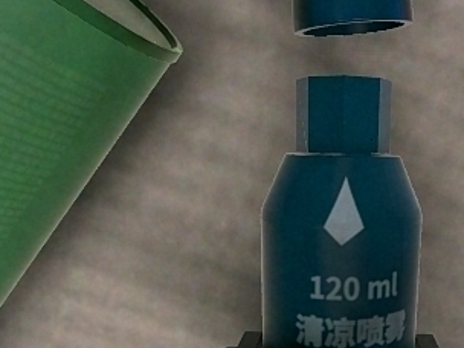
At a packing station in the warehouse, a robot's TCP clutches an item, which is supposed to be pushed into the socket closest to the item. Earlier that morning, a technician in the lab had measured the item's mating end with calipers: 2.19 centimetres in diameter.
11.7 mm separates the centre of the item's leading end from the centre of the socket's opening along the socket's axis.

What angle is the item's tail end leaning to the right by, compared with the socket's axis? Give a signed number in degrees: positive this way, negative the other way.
-6
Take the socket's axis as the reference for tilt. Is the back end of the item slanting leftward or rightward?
It slants leftward.
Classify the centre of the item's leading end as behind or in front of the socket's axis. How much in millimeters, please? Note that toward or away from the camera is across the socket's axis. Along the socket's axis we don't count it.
Hard to tell from this view: probably between 9.0 mm in front and 6.0 mm behind. A closer look or another angle would help.
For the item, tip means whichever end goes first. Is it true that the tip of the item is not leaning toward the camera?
Yes
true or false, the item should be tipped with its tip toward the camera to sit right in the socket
true
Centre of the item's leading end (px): (344, 80)
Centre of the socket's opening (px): (353, 29)
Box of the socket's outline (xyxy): [303, 21, 404, 35]
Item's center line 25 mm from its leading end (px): (341, 182)
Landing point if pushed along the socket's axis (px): (340, 29)
